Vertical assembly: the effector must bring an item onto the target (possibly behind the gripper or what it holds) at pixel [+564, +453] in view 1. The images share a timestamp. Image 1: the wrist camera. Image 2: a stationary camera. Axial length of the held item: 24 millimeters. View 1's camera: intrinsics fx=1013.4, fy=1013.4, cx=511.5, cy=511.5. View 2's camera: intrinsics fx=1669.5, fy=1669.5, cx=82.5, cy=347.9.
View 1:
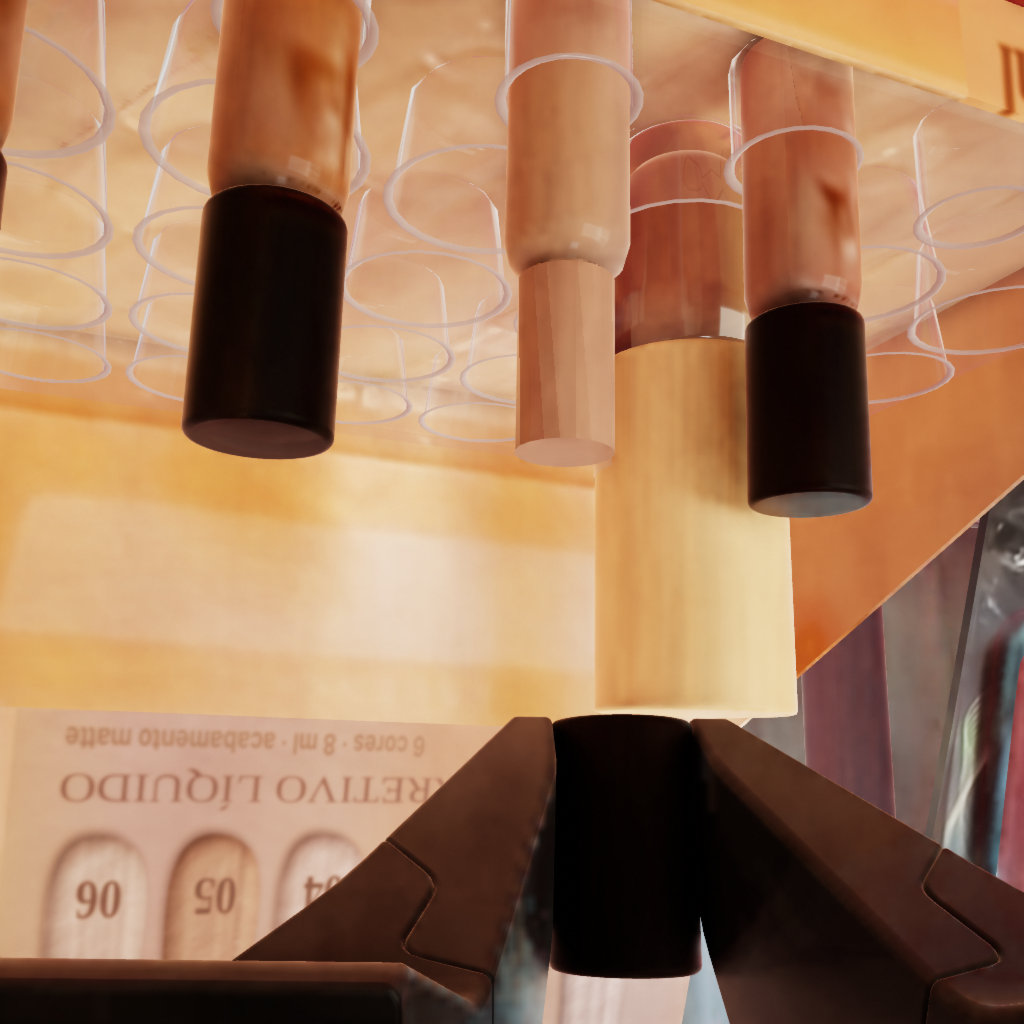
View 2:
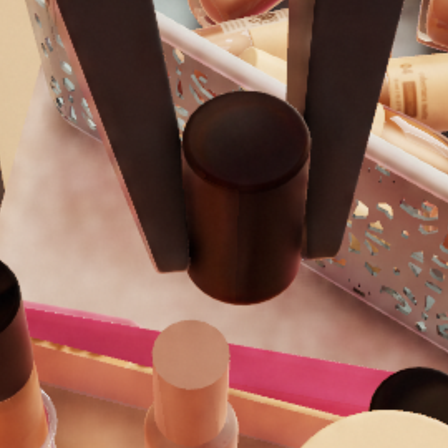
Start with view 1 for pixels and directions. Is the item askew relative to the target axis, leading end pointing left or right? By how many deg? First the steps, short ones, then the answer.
Leading end at (620, 722)
20 mm back along its center line: (625, 929)
If it were straight, that would be at (621, 927)
The difference has a component of 3.0 px right
At about 10.18 px/mm, that's 3.0 / 10.18 = 0.3 mm
Its back end leans asin(0.3 / 20) = 1° that way, so its leading end points left
=> 1° left
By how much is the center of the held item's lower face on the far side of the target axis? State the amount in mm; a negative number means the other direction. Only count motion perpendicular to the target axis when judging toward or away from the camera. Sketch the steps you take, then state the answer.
View 1: leading end at (620, 722), target at (564, 453)
View 2: leading end at (241, 258), target at (190, 354)
Let g be the gap along the axis, d the offset away from view 1's camera, and s the offset to the right in view 1
s ≈ 6.1 mm
In view 1 it looks 28.0 mm out along the axis: 0.96 g + 0.29 d - 0.01 s = 28.0
In view 2 it looks 12.1 mm out along the axis: 0.44 g - 0.88 d + 0.17 s = 12.1
Solving: g = 28.7 mm, d = 1.8 mm
=> 1.8
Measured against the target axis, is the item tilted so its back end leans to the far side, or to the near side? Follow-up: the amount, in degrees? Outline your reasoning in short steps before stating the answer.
If it were straight, the item would be seen about 88° from end-on
It's seen about 83° from end-on
Its back end leans 88 - 83 = 5° to the near side, so its leading end points to the far side
=> 5° to the near side
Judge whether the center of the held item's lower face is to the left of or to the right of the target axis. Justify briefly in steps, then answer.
Leading end at (620, 722), target at (564, 453)
Gap along the axis ≈ 28.8 mm
Pushed straight on, it lands at (619, 457)
Its miss has a component of 55.1 px right
Scale that way ≈ 9.09 px/mm
Offset = 55.1 / 9.09 = 6.1 mm
=> right
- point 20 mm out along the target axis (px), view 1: (562, 635)
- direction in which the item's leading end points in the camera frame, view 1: [0.01, -0.95, 0.32]
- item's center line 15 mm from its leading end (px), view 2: (245, 186)
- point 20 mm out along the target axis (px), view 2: (191, 287)
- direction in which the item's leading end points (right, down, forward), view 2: [0.05, 0.52, 0.85]
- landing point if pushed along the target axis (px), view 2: (235, 358)
